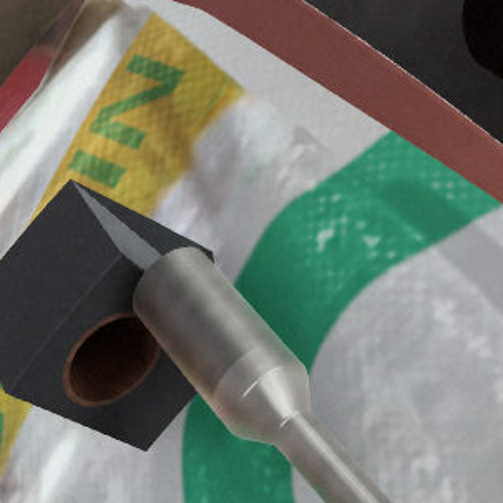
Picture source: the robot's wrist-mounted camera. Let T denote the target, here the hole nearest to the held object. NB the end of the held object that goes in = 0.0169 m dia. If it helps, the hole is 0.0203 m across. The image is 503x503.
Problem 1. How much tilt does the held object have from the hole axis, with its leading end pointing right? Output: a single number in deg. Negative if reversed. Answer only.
-2
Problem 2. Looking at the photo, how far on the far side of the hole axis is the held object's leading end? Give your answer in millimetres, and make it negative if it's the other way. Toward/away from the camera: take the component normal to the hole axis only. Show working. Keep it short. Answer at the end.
Leading end at [169, 282], hole at [113, 360]
Gap along the axis ≈ 2.9 mm
Pushed straight in, it lands at [163, 275]
Its miss has a component of 34.3 px towards the camera
Scale that way ≈ 3.38 px/mm
Offset = 34.3 / 3.38 = 10.1 mm
Answer: -10.1
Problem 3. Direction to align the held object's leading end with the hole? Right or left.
Left
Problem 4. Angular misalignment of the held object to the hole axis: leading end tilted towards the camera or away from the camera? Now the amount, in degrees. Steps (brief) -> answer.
Leading end at [169, 282]
50 mm back along its center line: [314, 454]
If it were straight, that would be at [300, 448]
The difference has a component of 15.9 px away from the camera
At about 3.0 px/mm, that's 15.9 / 3.0 = 5.3 mm
Its rear end leans asin(5.3 / 50) = 6° that way, so its leading end points towards the camera
Answer: Towards, 6°
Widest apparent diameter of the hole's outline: 103 px
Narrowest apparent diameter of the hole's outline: 66 px
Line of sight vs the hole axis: 46°
